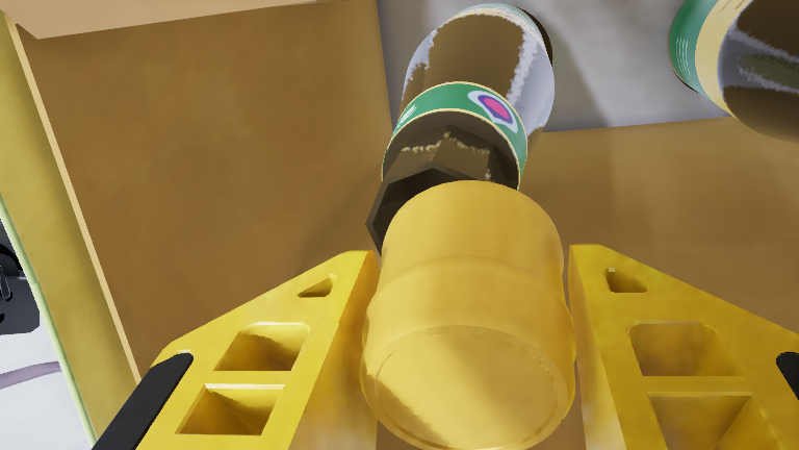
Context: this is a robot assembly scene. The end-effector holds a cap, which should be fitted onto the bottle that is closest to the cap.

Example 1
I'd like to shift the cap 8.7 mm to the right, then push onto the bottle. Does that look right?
No. That move goes the wrong way. Tilt the cap's back end 6° to the left and 12° toward the viewer, pivoting on its leading end. Move the cap 8.7 mm to the left. Then guide it straight on.
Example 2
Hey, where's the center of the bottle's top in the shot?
(432, 228)
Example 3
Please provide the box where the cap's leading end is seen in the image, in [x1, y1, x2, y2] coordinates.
[384, 180, 561, 319]
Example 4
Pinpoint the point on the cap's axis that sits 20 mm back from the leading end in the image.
(467, 330)
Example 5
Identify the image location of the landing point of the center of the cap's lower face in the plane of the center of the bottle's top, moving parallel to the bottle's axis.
(473, 239)
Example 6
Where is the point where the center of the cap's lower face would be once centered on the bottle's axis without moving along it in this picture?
(427, 243)
